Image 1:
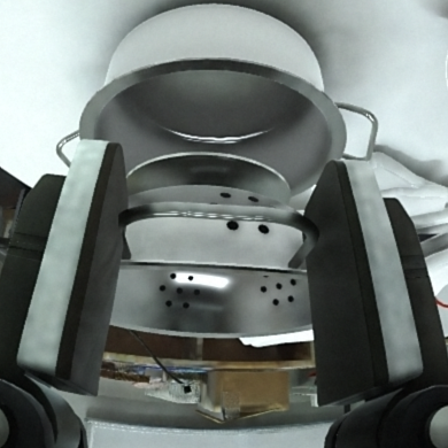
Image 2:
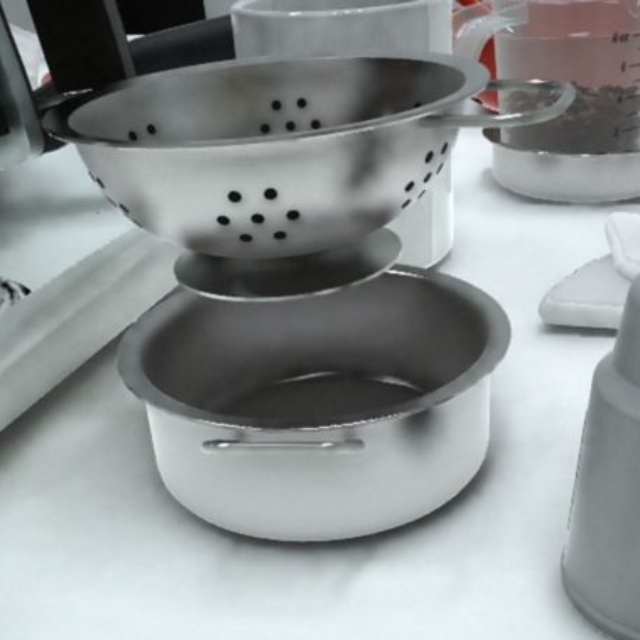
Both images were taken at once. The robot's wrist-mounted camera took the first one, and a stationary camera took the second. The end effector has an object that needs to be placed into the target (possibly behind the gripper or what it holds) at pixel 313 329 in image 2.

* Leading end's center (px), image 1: (206, 198)
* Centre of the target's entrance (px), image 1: (211, 155)
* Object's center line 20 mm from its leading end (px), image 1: (203, 253)
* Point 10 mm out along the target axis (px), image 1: (210, 178)
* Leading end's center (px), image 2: (288, 257)
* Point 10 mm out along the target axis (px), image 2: (310, 293)
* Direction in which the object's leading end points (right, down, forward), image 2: [0.08, 0.88, 0.48]
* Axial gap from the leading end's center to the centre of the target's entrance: 2.0 cm
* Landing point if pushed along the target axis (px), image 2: (295, 330)
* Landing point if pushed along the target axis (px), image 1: (208, 148)
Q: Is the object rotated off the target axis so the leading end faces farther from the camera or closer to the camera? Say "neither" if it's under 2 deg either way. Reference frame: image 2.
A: neither
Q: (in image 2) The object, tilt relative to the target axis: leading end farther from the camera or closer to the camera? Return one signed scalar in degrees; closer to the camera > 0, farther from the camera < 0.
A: 1
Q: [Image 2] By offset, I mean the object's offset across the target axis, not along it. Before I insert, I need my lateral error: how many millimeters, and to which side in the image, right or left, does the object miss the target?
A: 5 mm, left
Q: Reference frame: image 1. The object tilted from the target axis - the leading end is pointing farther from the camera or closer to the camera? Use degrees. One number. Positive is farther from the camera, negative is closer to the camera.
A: 1
